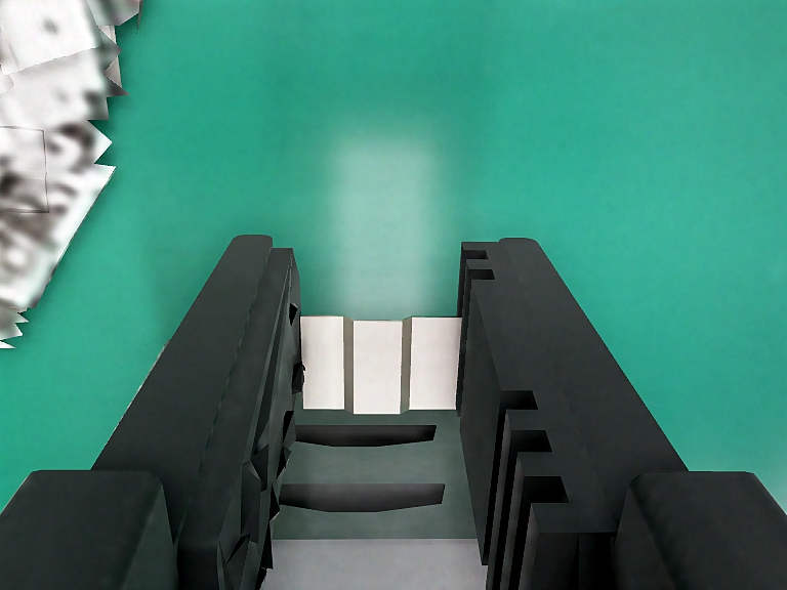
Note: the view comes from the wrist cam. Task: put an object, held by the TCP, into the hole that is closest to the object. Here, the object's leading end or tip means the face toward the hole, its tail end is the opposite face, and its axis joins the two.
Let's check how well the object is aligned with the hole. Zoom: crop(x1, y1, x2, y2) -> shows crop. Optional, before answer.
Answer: crop(120, 190, 500, 570)
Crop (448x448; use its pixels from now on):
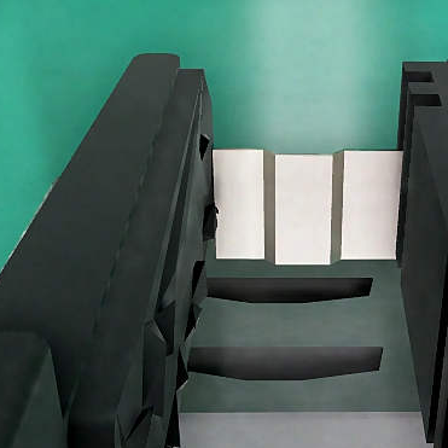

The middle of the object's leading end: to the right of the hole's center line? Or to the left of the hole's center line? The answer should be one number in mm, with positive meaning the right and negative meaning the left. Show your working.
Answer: Leading end at x=311, y=255, hole at x=283, y=363
Gap along the axis ≈ 12.0 mm
Pushed straight in, it lands at x=309, y=367
Its miss has a component of 26.2 px to the right
Scale that way ≈ 10.87 px/mm
Offset = 26.2 / 10.87 = 2.4 mm
So: 2.4

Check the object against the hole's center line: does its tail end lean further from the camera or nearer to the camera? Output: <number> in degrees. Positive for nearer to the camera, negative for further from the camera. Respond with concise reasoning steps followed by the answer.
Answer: If it were straight, the object would be seen about 58° from end-on
It's seen about 59° from end-on
Its tail end leans 59 - 58 = 1° further from the camera, so its leading end points nearer to the camera
So: -1

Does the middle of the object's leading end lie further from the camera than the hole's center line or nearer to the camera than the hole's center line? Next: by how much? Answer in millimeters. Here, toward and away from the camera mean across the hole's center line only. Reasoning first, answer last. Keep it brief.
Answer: Leading end at x=311, y=255, hole at x=283, y=363
Gap along the axis ≈ 12.0 mm
Pushed straight in, it lands at x=309, y=367
Its miss has a component of 3.8 px nearer to the camera
Scale that way ≈ 7.18 px/mm
Offset = 3.8 / 7.18 = 0.5 mm
So: nearer, 0.5 mm

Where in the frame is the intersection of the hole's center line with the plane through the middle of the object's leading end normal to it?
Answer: x=283, y=252
